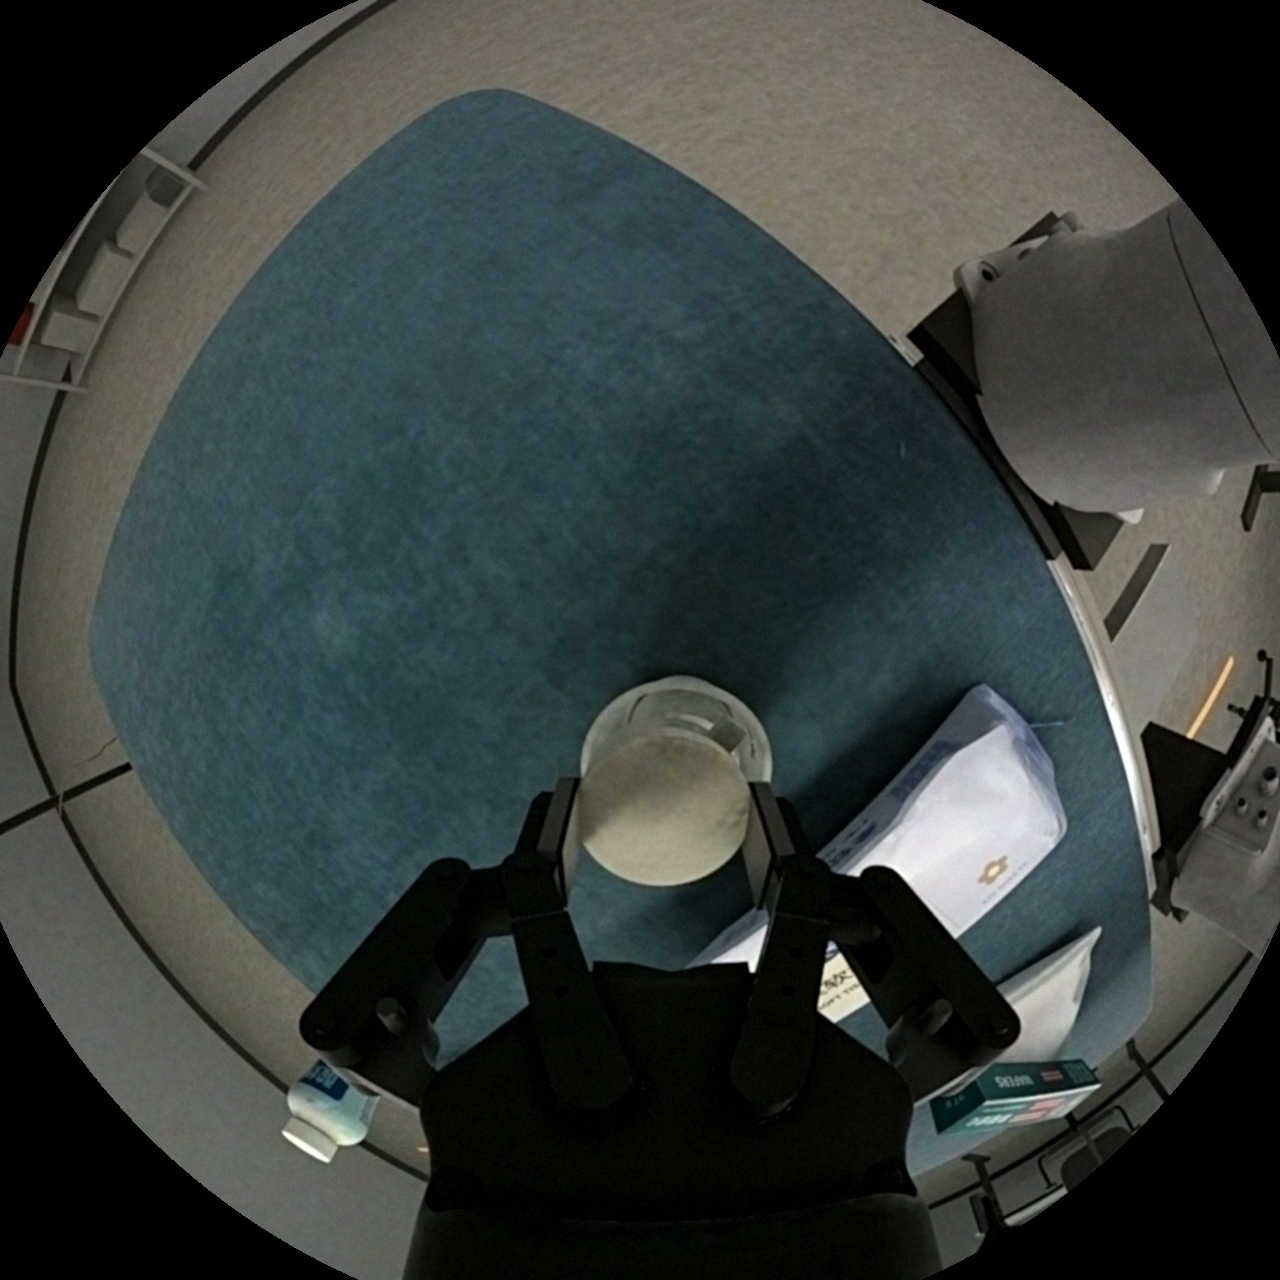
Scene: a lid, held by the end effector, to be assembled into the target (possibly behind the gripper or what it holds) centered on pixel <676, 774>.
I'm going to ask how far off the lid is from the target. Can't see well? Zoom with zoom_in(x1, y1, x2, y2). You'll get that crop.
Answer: zoom_in(440, 540, 790, 890)
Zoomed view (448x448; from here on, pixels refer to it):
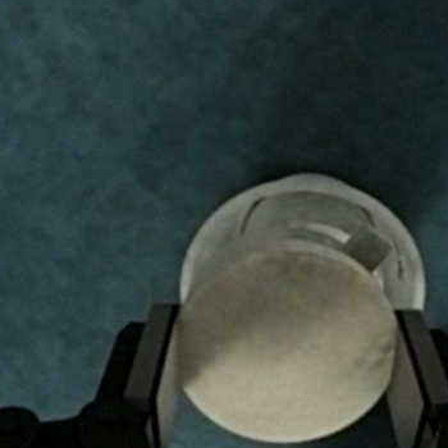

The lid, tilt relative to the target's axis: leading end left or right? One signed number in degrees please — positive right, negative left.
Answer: -4

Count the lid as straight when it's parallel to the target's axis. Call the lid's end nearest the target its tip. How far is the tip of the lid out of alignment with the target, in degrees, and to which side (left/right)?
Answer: 4 degrees, left

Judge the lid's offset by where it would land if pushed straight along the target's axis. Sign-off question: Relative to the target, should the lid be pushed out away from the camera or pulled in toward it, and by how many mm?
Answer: Out away from the camera, 3.0 mm

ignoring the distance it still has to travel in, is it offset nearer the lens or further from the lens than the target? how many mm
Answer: nearer the lens, 3.0 mm
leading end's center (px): (284, 319)
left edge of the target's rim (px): (189, 292)
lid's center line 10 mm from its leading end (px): (285, 337)
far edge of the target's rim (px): (295, 394)
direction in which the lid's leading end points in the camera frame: [0.01, -0.16, 0.99]
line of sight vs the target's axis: 25°
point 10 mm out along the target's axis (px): (301, 314)
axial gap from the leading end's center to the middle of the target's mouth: 19.7 mm
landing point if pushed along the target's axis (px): (286, 290)
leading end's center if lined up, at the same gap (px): (301, 330)
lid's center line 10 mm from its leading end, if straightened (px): (282, 337)
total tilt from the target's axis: 4°
